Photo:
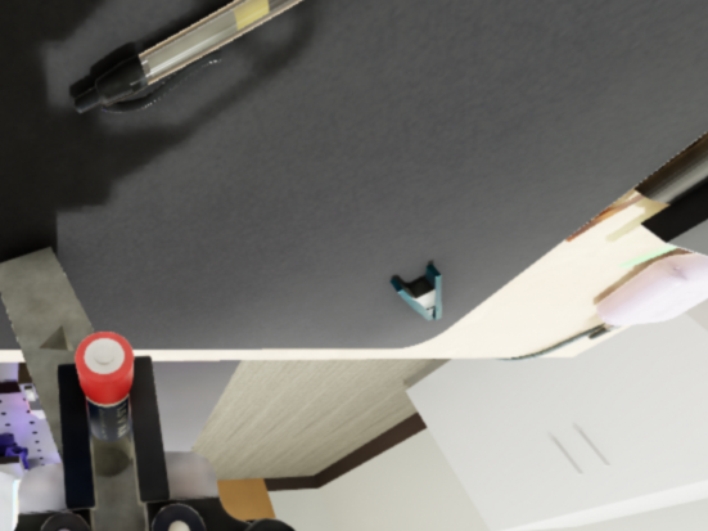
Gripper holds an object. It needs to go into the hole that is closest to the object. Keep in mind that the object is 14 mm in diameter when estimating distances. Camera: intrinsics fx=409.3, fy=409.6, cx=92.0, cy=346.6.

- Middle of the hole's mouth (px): (107, 451)
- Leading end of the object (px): (109, 422)
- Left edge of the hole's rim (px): (81, 454)
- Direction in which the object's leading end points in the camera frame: [0.06, 0.48, 0.87]
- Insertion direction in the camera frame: [0.08, 0.57, 0.82]
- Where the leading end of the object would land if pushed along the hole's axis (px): (111, 437)
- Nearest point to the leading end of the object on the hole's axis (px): (105, 437)

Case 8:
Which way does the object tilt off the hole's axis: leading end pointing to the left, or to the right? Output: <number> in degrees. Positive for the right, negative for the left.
0

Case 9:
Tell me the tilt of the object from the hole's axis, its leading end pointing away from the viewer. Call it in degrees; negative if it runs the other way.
6

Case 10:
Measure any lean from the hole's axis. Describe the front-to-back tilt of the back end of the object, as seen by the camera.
Leaning toward the camera

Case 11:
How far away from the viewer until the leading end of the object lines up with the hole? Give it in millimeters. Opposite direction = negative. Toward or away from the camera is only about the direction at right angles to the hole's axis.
-5.2
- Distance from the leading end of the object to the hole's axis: 5.7 mm
